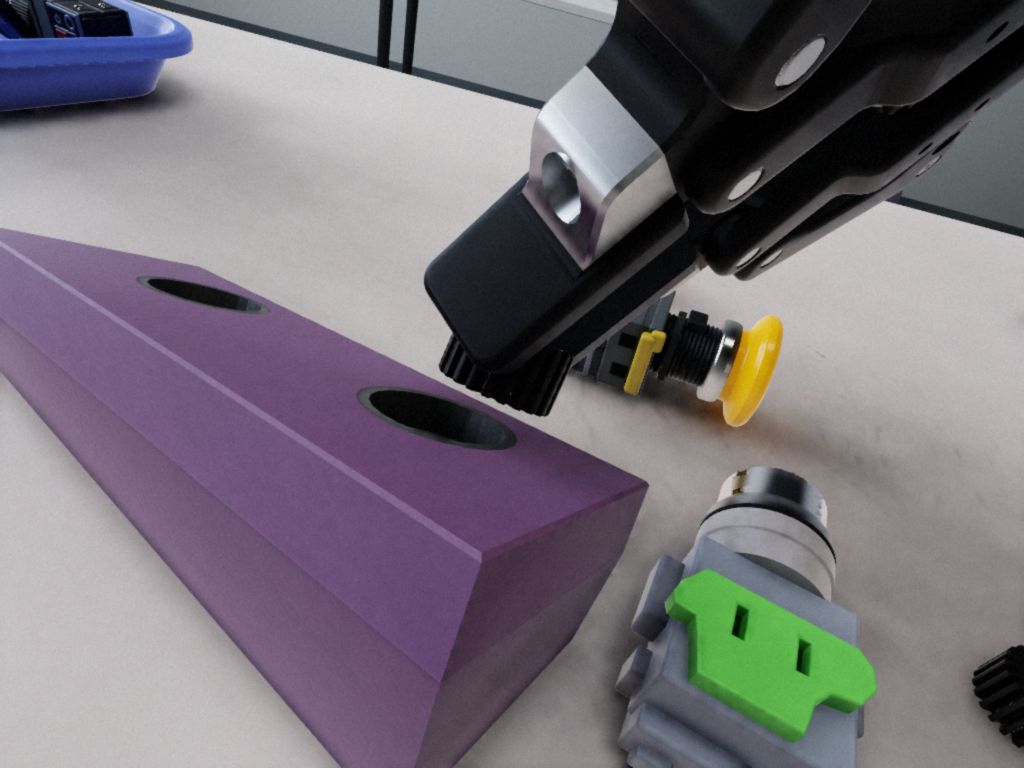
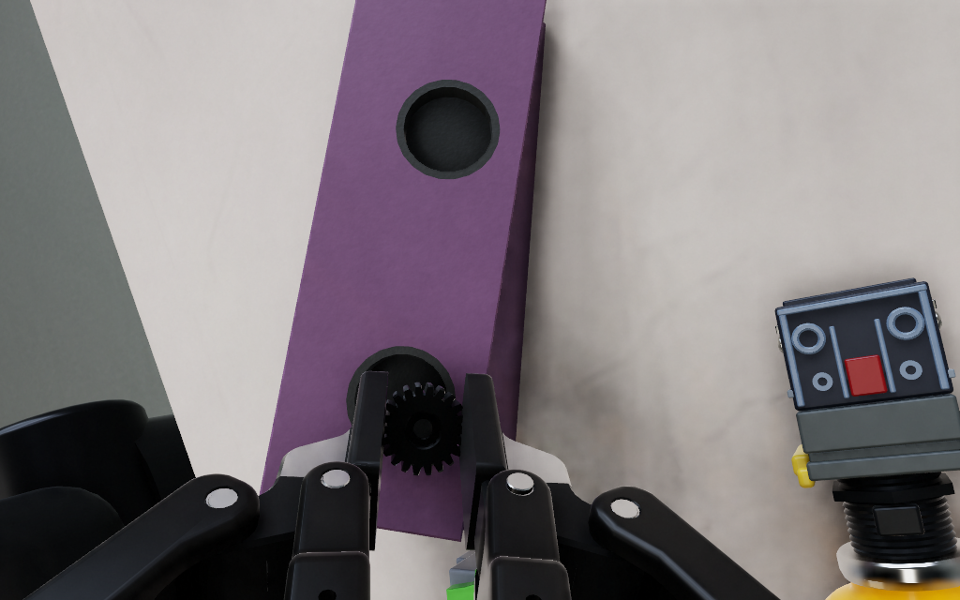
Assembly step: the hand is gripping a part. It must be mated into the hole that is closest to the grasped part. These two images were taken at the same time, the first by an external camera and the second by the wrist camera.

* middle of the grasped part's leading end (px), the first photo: (493,391)
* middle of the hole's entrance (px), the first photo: (438,415)
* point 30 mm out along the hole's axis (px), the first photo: (490,249)
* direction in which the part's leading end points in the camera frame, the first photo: [-0.40, 0.91, 0.10]
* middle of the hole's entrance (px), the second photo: (401,400)
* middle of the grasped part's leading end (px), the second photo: (421,424)
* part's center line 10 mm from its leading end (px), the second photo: (423,429)
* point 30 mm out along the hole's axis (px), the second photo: (388,402)
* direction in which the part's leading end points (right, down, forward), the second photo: [-0.11, 0.06, 0.99]
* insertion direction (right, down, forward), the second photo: [-0.01, 0.13, 0.99]
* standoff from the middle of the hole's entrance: 6.4 mm
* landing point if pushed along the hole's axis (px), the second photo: (423,423)
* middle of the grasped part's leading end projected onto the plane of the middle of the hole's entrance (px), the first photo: (482,424)
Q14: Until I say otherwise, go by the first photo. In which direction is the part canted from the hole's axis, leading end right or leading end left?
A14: left
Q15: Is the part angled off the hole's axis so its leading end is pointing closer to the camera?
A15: yes
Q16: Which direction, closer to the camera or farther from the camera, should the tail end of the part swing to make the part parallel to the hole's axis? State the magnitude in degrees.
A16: 3.7 deg closer
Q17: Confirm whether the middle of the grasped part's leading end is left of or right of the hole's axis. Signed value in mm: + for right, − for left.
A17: 7.9
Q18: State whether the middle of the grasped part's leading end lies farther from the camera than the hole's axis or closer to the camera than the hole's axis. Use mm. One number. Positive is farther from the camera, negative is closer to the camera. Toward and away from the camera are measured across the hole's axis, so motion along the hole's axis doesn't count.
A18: 3.0
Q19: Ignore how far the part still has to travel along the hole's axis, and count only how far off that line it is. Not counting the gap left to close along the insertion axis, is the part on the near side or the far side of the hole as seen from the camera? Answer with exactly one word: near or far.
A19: far
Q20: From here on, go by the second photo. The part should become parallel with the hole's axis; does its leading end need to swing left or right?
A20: right
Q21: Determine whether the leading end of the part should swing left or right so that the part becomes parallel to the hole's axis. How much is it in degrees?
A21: 5.7 deg right
